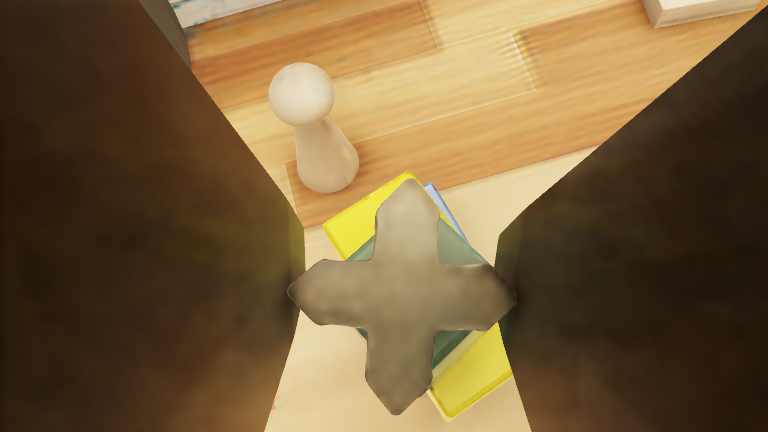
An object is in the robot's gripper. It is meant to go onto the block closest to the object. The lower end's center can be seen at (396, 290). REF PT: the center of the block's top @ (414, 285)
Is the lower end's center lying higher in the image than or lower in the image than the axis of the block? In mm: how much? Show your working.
Lower end at (396, 290), block at (414, 285)
Gap along the axis ≈ 12.6 mm
Pushed straight on, it lands at (399, 305)
Its miss has a component of 19.3 px down in the image
Scale that way ≈ 4.83 px/mm
Offset = 19.3 / 4.83 = 4.0 mm
=> lower, 4.0 mm
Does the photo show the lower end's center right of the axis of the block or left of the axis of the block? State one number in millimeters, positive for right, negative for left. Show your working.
Lower end at (396, 290), block at (414, 285)
Gap along the axis ≈ 12.6 mm
Pushed straight on, it lands at (399, 305)
Its miss has a component of 15.1 px left
Scale that way ≈ 4.92 px/mm
Offset = 15.1 / 4.92 = 3.1 mm
=> -3.1
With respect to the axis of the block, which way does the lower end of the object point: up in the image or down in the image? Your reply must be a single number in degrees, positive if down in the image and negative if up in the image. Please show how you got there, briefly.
Lower end at (396, 290)
20 mm back along its center line: (401, 293)
If it were straight, that would be at (388, 258)
The difference has a component of 33.5 px down in the image
At about 6.43 px/mm, that's 33.5 / 6.43 = 5.2 mm
Its top leans asin(5.2 / 20) = 15° that way, so its lower end points up in the image
=> -15
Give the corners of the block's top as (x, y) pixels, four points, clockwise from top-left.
(315, 284), (417, 192), (516, 286), (411, 390)
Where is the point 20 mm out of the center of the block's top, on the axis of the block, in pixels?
(411, 257)
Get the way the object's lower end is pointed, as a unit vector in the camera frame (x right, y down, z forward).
[-0.02, 0.10, 0.99]
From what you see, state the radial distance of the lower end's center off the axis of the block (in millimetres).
5.0 mm
